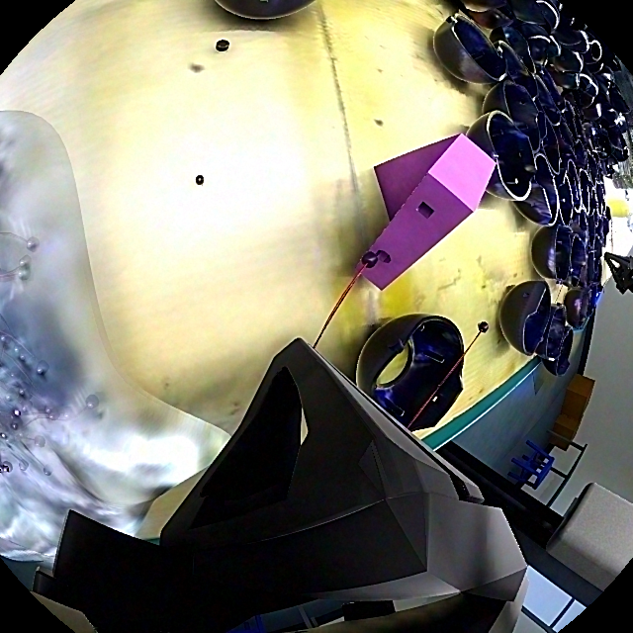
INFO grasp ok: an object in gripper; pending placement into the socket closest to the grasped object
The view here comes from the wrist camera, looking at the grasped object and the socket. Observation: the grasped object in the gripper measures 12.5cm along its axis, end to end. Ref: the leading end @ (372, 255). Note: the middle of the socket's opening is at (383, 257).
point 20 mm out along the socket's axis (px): (356, 291)
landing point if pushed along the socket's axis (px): (374, 252)
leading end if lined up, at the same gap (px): (381, 259)
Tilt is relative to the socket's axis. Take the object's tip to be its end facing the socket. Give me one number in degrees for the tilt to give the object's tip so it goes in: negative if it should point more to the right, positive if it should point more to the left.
-3.1°
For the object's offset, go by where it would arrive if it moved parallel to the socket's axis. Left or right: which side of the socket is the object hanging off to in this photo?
left
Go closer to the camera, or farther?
Closer.
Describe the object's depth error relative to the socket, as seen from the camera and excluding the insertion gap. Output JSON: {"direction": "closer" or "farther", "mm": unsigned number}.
{"direction": "farther", "mm": 1.6}
